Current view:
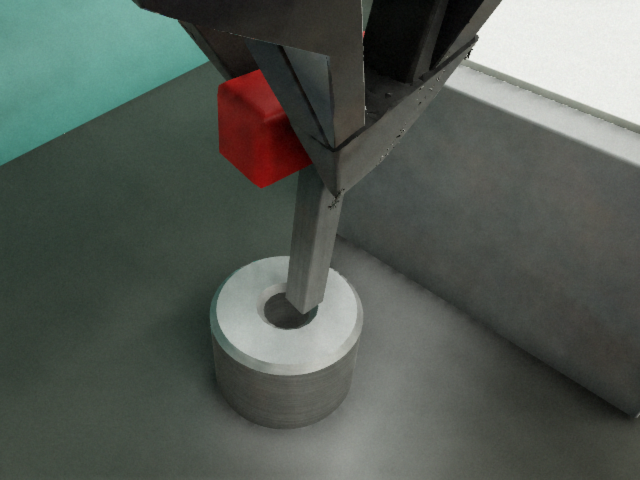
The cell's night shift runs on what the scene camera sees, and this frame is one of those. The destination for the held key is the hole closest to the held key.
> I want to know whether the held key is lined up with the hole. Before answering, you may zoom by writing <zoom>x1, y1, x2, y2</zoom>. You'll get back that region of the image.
<zoom>210, 210, 410, 410</zoom>
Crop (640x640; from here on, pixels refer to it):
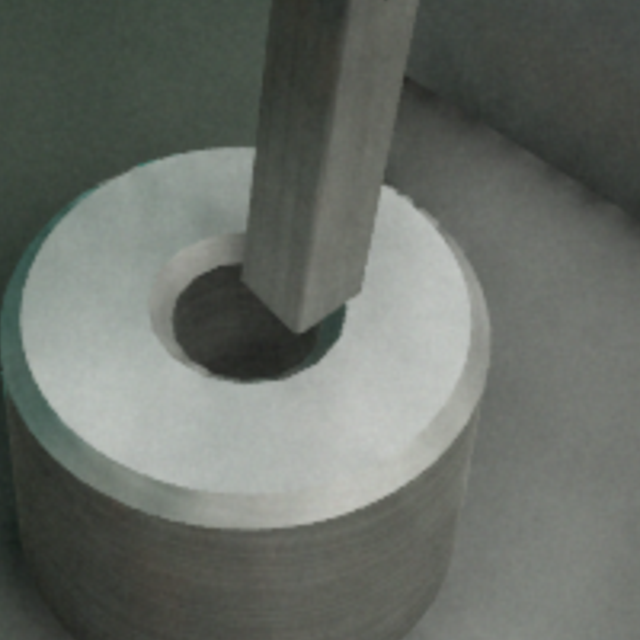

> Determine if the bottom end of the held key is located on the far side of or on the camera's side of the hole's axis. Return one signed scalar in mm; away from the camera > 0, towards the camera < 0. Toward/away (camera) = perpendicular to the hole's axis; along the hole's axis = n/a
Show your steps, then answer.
Lower end at (300, 286), hole at (247, 304)
Gap along the axis ≈ 4.4 mm
Pushed straight in, it lands at (298, 319)
Its miss has a component of 11.7 px towards the camera
Scale that way ≈ 8.65 px/mm
Offset = 11.7 / 8.65 = 1.4 mm
Final answer: -1.4

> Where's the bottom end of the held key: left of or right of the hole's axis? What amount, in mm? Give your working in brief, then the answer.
Lower end at (300, 286), hole at (247, 304)
Gap along the axis ≈ 4.4 mm
Pushed straight in, it lands at (298, 319)
Its miss has a component of 51.4 px right
Scale that way ≈ 11.24 px/mm
Offset = 51.4 / 11.24 = 4.6 mm
Final answer: Right, 4.6 mm

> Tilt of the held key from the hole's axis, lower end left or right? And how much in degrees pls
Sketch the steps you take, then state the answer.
Lower end at (300, 286)
30 mm back along its center line: (336, 52)
If it were straight, that would be at (318, 24)
The difference has a component of 18.7 px right
At about 13.34 px/mm, that's 18.7 / 13.34 = 1.4 mm
Its tail end leans asin(1.4 / 30) = 3° that way, so its lower end points left
Final answer: Left, 3 degrees

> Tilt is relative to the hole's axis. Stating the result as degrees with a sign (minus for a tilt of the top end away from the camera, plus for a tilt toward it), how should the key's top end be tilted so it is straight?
-6°

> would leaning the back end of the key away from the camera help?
yes

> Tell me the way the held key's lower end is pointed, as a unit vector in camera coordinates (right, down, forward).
[-0.11, 0.66, 0.74]

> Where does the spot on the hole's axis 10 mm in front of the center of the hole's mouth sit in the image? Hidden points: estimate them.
(250, 228)

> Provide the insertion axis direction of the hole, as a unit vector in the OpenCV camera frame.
[-0.06, 0.73, 0.68]

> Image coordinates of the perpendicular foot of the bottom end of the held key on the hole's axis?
(249, 271)
